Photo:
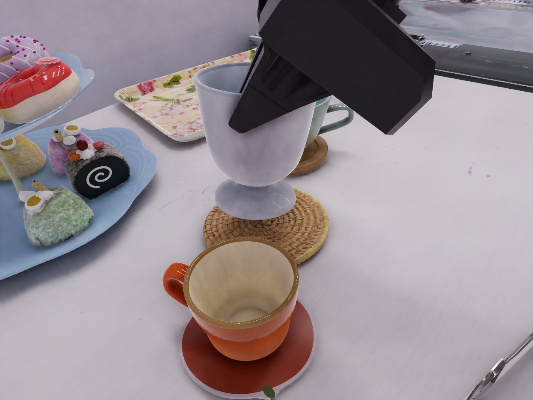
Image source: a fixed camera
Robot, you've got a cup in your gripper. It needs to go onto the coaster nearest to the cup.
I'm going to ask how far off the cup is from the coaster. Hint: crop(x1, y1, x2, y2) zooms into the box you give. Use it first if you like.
crop(140, 70, 370, 300)
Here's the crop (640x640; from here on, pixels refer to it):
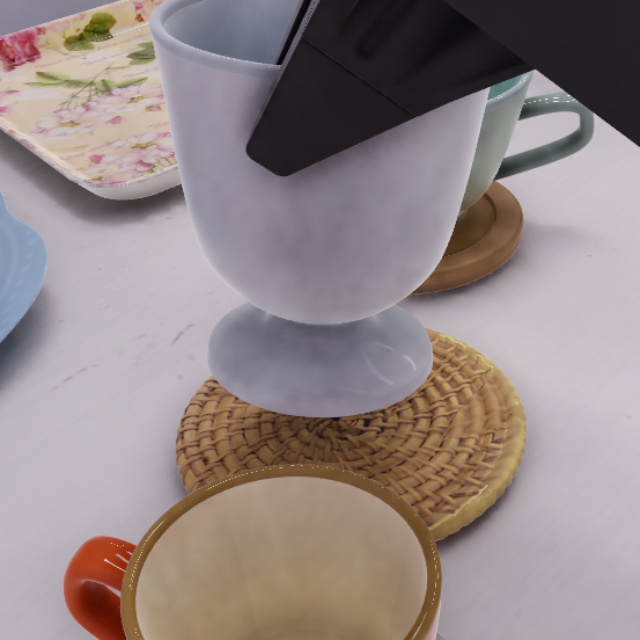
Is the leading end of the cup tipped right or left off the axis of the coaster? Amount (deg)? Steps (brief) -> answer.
Leading end at [320, 351]
50 mm back along its center line: [323, 191]
If it were straight, that would be at [303, 198]
The difference has a component of 20.8 px right
At about 3.8 px/mm, that's 20.8 / 3.8 = 5.5 mm
Its top leans asin(5.5 / 50) = 6° that way, so its leading end points left
Final answer: 6° left
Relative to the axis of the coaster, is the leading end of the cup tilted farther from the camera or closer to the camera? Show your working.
If it were straight, the cup would be seen about 53° from end-on
It's seen about 58° from end-on
Its top leans 58 - 53 = 5° farther from the camera, so its leading end points closer to the camera
Final answer: Closer
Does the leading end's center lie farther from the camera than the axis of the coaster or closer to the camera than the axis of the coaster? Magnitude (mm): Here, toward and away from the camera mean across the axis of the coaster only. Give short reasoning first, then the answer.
Leading end at [320, 351], coaster at [349, 418]
Gap along the axis ≈ 31.4 mm
Pushed straight on, it lands at [329, 433]
Its miss has a component of 13.2 px closer to the camera
Scale that way ≈ 2.1 px/mm
Offset = 13.2 / 2.1 = 6.3 mm
Final answer: 6.3 mm closer
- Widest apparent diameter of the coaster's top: 347 px
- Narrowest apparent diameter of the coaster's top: 227 px
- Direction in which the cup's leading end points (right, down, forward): [-0.03, 0.84, 0.54]
